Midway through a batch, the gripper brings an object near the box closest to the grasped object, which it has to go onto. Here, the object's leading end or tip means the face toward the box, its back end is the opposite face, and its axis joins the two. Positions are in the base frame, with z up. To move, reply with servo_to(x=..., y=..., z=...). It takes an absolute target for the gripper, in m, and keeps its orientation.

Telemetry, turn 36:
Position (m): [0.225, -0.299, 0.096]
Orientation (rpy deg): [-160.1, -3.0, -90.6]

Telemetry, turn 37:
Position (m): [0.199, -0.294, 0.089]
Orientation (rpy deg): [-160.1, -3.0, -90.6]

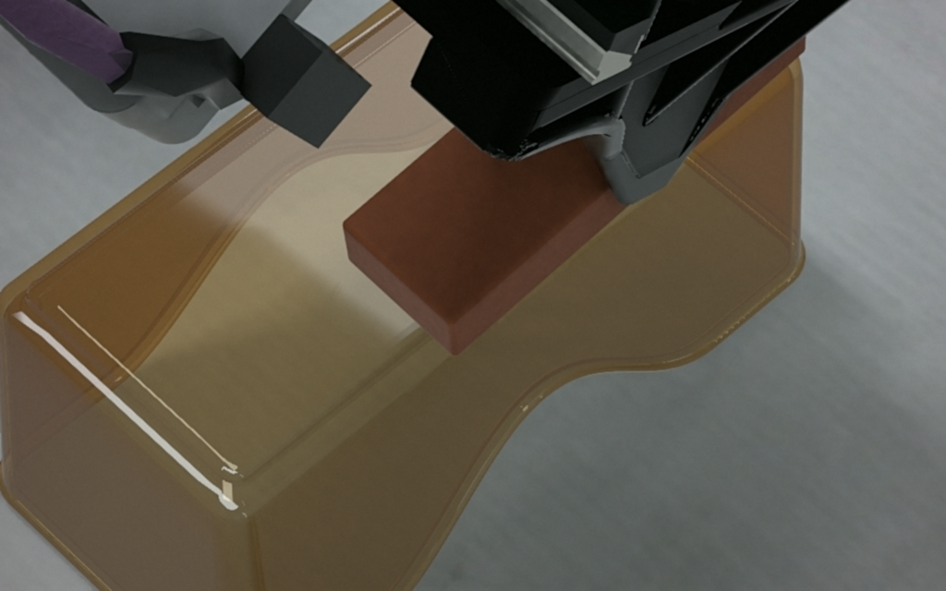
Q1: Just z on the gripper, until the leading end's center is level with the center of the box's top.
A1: servo_to(x=0.199, y=-0.294, z=0.075)

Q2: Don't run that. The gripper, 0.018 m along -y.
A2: servo_to(x=0.199, y=-0.312, z=0.089)

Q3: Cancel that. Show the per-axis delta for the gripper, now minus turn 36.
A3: [-0.026, 0.005, -0.007]

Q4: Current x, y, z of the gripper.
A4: [0.199, -0.294, 0.089]
